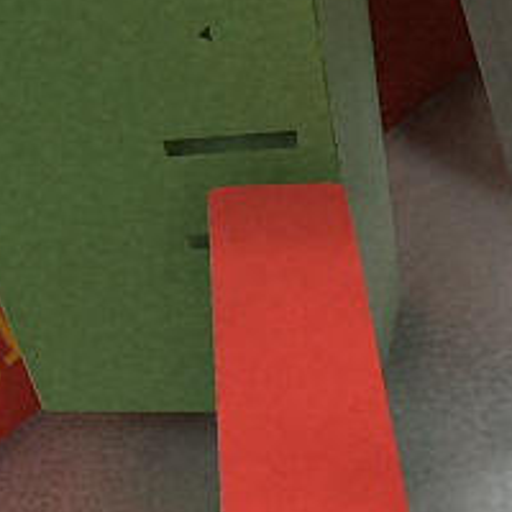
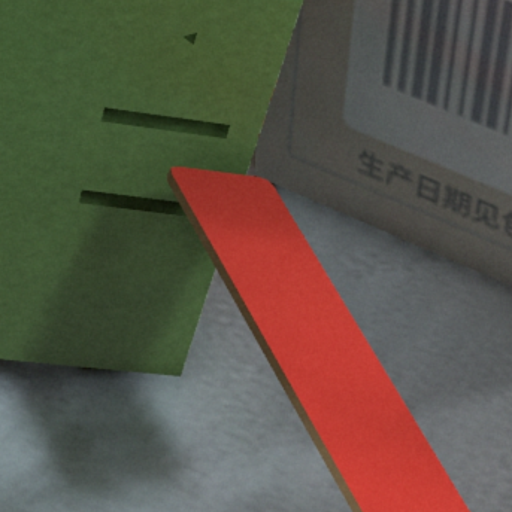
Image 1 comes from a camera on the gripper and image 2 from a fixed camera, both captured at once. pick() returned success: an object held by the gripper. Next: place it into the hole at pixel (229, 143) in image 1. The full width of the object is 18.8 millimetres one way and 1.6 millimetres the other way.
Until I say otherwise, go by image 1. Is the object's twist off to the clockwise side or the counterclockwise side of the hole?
clockwise
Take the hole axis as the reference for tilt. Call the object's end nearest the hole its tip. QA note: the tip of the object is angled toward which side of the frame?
Left
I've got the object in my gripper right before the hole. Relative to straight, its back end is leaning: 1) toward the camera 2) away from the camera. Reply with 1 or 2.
1
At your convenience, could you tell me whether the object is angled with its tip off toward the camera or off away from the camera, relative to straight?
Away
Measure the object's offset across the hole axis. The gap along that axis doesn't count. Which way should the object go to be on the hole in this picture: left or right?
left
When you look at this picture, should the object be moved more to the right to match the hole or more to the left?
left
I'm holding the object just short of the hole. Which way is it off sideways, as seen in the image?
Right.
